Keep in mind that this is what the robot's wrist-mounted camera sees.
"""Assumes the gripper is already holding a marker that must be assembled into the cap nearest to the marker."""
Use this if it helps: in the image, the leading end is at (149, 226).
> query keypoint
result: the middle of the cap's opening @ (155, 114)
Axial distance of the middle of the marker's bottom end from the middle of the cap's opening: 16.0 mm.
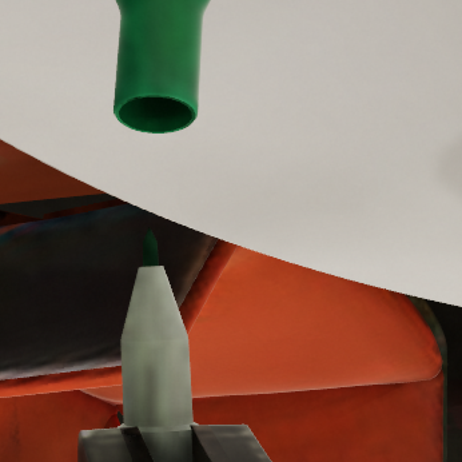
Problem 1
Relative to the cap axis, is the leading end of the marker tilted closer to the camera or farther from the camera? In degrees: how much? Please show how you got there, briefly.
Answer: If it were straight, the marker would be seen about 66° from end-on
It's seen about 89° from end-on
Its tail end leans 89 - 66 = 23° farther from the camera, so its leading end points closer to the camera
Answer: closer, 23°
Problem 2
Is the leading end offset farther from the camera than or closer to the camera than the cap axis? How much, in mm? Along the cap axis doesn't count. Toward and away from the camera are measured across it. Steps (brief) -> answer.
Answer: Leading end at (149, 226), cap at (155, 114)
Gap along the axis ≈ 16.0 mm
Pushed straight in, it lands at (156, 113)
Its miss has a component of 1.8 px closer to the camera
Scale that way ≈ 3.78 px/mm
Offset = 1.8 / 3.78 = 0.5 mm
Answer: closer, 0.5 mm
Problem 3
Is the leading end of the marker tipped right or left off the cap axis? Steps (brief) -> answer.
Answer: Leading end at (149, 226)
20 mm back along its center line: (156, 386)
If it were straight, that would be at (139, 379)
The difference has a component of 18.3 px right
At about 8.35 px/mm, that's 18.3 / 8.35 = 2.2 mm
Its tail end leans asin(2.2 / 20) = 6° that way, so its leading end points left
Answer: left
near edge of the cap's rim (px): (156, 96)
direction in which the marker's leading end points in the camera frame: [-0.05, -1.00, 0.00]
